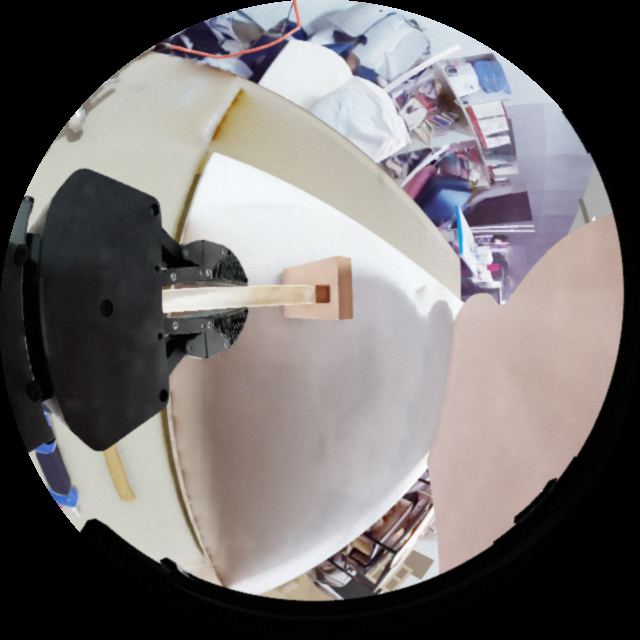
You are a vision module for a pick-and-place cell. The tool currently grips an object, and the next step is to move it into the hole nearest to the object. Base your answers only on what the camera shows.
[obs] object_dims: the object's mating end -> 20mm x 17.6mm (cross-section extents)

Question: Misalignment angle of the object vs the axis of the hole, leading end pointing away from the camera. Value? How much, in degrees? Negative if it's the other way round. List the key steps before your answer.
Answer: Leading end at (309, 294)
50 mm back along its center line: (262, 294)
If it were straight, that would be at (266, 294)
The difference has a component of 5.1 px farther from the camera
At about 0.51 px/mm, that's 5.1 / 0.51 = 10.0 mm
Its rear end leans asin(10.0 / 50) = 12° that way, so its leading end points closer to the camera
Final answer: -12

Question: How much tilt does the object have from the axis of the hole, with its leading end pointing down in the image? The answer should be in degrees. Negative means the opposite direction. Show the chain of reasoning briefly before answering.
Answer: Leading end at (309, 294)
50 mm back along its center line: (262, 294)
If it were straight, that would be at (266, 294)
The difference has a component of 0.7 px down in the image
At about 1.1 px/mm, that's 0.7 / 1.1 = 0.6 mm
Its rear end leans asin(0.6 / 50) = 1° that way, so its leading end points up in the image
Final answer: -1

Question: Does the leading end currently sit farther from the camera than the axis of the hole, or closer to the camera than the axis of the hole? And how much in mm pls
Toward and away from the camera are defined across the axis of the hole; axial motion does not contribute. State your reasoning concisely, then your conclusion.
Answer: Leading end at (309, 294), hole at (322, 293)
Gap along the axis ≈ 4.8 mm
Pushed straight in, it lands at (312, 294)
Its miss has a component of 9.7 px farther from the camera
Scale that way ≈ 0.66 px/mm
Offset = 9.7 / 0.66 = 14.7 mm
Final answer: 14.7 mm farther

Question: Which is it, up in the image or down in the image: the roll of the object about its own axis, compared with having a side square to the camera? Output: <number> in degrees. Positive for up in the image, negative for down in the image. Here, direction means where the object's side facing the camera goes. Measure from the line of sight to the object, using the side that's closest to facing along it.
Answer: -5
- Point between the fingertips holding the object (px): (235, 296)
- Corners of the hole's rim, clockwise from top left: (315, 285), (329, 283), (330, 303), (315, 303)
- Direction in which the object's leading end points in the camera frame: [0.86, -0.06, 0.51]
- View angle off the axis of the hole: 47°
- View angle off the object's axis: 62°
